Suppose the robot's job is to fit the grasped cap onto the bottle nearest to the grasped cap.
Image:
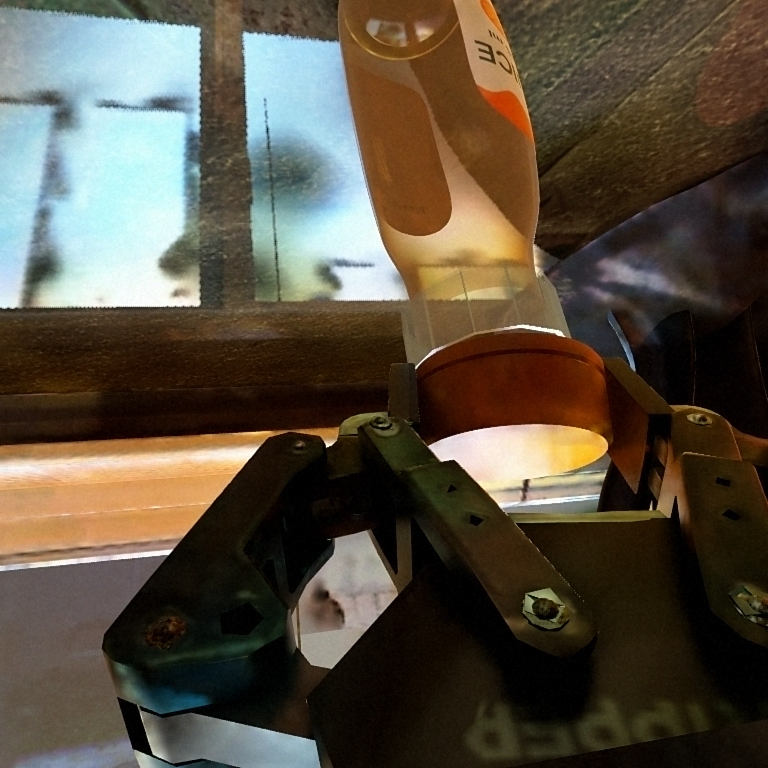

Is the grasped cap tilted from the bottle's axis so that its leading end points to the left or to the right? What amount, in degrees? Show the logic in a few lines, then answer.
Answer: Leading end at (503, 378)
20 mm back along its center line: (510, 443)
If it were straight, that would be at (520, 443)
The difference has a component of 9.5 px to the left
At about 3.74 px/mm, that's 9.5 / 3.74 = 2.5 mm
Its tail end leans asin(2.5 / 20) = 7° that way, so its leading end points to the right
So: right, 7°

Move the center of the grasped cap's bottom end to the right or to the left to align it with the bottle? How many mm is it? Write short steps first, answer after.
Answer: Leading end at (503, 378), bottle at (490, 369)
Gap along the axis ≈ 3.8 mm
Pushed straight on, it lands at (500, 366)
Its miss has a component of 10.7 px to the right
Scale that way ≈ 3.5 px/mm
Offset = 10.7 / 3.5 = 3.1 mm
So: left, 3.1 mm
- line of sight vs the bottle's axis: 65°
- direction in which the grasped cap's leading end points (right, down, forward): [0.00, -0.90, 0.43]
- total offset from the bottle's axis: 3.1 mm
